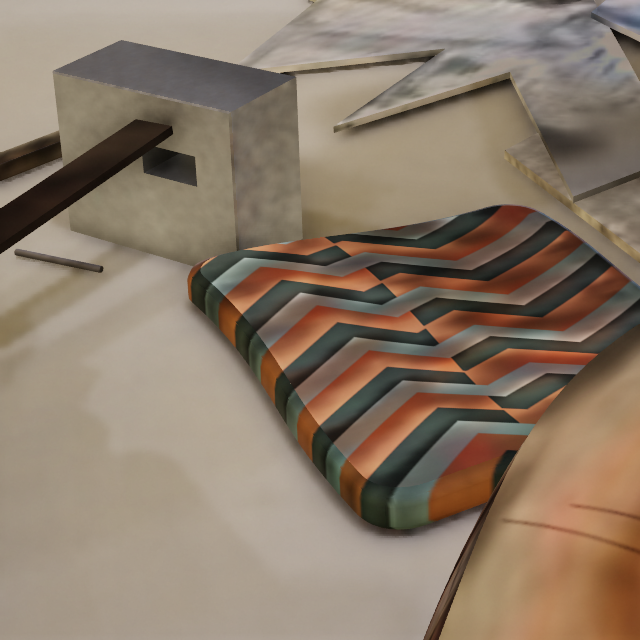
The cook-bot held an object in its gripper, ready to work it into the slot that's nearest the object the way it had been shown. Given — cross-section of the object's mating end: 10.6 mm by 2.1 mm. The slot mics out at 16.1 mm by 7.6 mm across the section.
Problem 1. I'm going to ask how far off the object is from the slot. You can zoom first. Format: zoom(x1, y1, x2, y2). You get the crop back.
zoom(30, 0, 230, 200)
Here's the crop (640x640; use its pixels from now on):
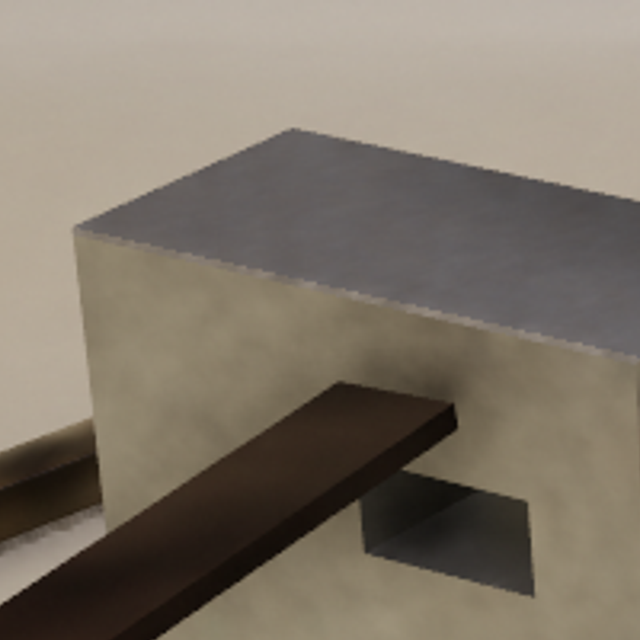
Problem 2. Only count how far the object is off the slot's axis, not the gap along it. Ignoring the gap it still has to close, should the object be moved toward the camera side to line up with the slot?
No
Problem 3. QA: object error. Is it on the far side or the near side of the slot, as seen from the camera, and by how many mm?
Near side, 3.3 mm
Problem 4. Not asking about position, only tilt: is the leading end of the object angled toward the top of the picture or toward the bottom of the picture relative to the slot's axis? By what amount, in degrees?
up, 5°
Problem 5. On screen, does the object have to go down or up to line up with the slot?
Down
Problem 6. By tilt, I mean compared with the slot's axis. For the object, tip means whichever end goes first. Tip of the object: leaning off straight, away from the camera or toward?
Toward
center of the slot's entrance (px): [444, 527]
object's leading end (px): [400, 403]
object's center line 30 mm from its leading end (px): [127, 590]
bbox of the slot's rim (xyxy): [355, 458, 535, 598]
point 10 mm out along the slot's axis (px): [357, 575]
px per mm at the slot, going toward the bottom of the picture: 13.8
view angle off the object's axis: 49°
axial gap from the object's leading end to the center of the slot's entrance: 1.1 mm
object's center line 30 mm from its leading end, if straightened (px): [124, 547]
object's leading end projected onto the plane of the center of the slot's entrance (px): [410, 398]
